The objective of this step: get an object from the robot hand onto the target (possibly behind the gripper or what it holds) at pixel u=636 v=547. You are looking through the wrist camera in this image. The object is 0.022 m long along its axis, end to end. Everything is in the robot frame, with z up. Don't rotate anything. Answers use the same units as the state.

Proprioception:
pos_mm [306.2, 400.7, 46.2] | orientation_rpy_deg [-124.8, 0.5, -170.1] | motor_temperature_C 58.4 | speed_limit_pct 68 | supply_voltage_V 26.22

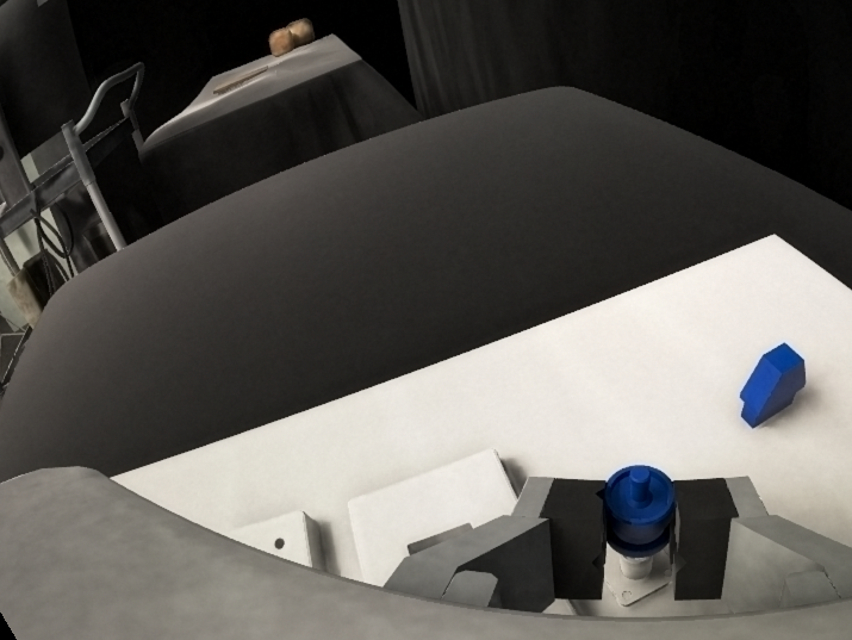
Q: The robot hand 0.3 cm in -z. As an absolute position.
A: [306.2, 400.7, 43.2]
